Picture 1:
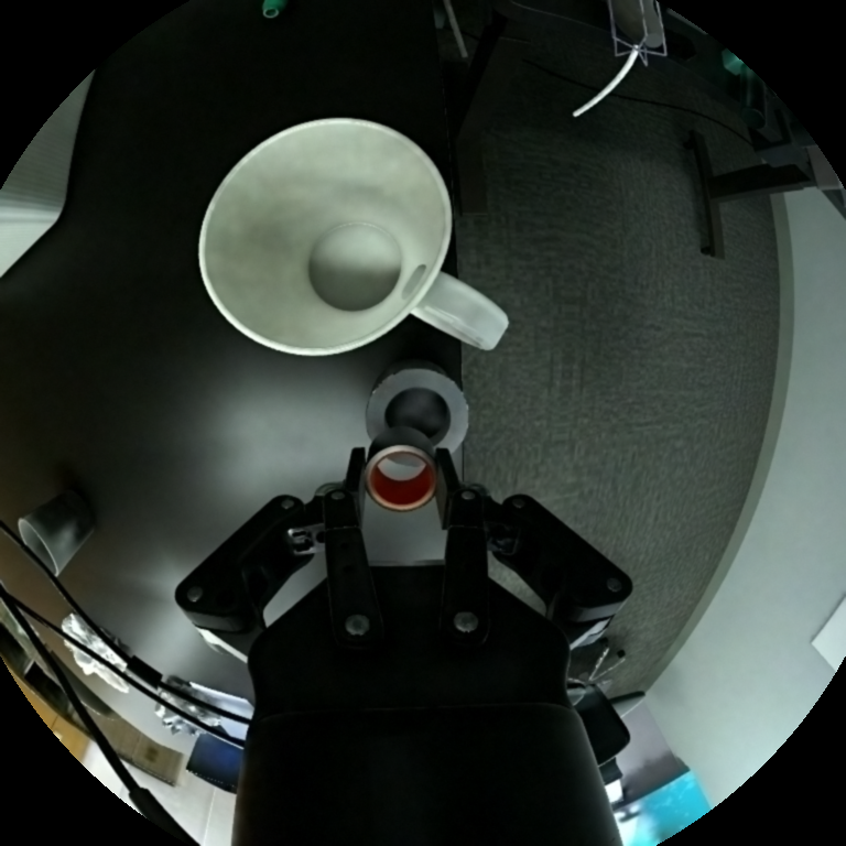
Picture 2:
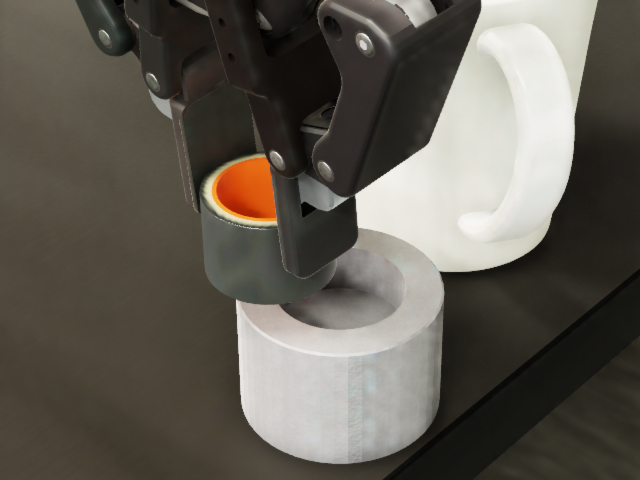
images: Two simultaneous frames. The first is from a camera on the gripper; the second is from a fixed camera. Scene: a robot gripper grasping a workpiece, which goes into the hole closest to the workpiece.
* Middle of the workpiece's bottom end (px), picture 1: [401, 458]
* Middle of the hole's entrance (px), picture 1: [417, 420]
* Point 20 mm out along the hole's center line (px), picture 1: [420, 432]
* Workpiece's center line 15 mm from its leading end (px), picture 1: [401, 470]
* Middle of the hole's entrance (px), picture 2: [339, 287]
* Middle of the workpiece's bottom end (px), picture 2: [270, 264]
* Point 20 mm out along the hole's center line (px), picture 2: [339, 229]
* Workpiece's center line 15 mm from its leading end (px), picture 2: [269, 219]
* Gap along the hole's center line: 12.3 mm
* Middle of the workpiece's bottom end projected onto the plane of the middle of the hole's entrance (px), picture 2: [272, 299]
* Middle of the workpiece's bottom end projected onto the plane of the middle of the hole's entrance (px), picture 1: [401, 449]
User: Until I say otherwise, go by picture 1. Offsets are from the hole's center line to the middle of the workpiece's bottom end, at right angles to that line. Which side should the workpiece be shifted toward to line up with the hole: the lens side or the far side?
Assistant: the lens side
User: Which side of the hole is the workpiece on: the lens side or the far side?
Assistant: the far side
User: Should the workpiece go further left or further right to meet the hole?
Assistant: right
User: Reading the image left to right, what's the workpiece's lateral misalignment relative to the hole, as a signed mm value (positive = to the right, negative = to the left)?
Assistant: -11.1 mm
